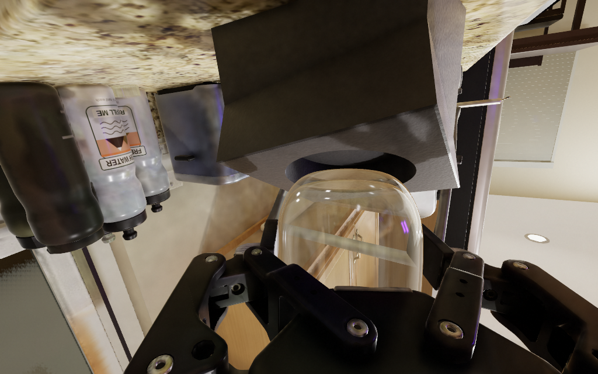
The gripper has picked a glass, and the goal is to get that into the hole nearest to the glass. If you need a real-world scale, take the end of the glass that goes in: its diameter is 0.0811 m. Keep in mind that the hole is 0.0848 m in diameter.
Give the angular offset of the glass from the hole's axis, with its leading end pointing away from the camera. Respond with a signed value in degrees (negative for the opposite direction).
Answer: -8
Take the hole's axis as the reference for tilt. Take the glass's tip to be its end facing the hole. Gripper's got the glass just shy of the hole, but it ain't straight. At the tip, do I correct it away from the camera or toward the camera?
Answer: Away
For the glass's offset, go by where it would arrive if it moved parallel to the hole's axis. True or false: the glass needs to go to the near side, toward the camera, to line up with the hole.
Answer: False
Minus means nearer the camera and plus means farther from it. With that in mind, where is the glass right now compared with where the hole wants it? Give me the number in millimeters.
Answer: -13.3 mm
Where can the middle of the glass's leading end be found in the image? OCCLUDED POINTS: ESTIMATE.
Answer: (346, 175)
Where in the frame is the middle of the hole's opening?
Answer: (347, 176)
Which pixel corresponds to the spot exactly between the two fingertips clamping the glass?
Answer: (341, 228)
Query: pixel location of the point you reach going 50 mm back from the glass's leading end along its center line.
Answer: (346, 258)
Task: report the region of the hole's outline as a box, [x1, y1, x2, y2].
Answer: [285, 149, 415, 192]
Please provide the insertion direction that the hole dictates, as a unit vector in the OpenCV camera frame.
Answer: [0.05, -0.96, 0.28]
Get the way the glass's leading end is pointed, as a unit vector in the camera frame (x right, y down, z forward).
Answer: [0.03, -0.99, 0.14]
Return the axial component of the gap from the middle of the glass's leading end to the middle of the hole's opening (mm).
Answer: 4.2 mm
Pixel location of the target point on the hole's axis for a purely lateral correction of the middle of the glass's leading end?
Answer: (347, 182)
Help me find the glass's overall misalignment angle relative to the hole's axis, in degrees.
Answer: 8°
